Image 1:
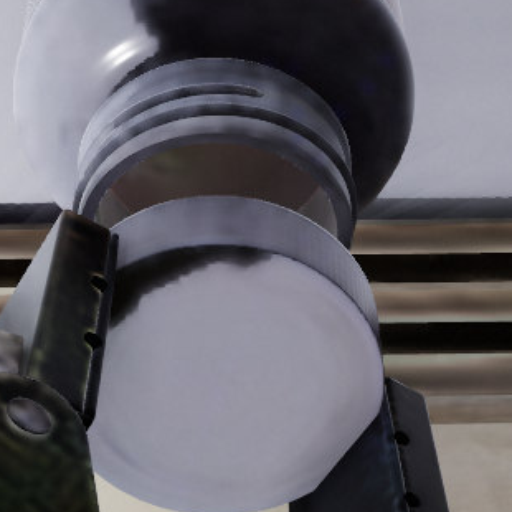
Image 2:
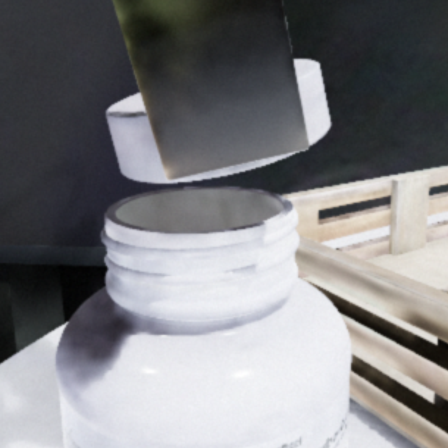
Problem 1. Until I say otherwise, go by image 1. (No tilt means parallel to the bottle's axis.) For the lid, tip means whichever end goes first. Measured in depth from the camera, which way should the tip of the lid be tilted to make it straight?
Toward the camera
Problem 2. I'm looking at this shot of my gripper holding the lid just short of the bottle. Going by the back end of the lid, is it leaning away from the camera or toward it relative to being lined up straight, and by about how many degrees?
Toward the camera, 13°
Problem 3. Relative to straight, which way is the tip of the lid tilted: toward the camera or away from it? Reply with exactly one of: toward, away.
away
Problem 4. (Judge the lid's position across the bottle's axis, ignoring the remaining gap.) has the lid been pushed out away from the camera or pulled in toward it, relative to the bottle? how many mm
pushed out away from the camera, 5.7 mm
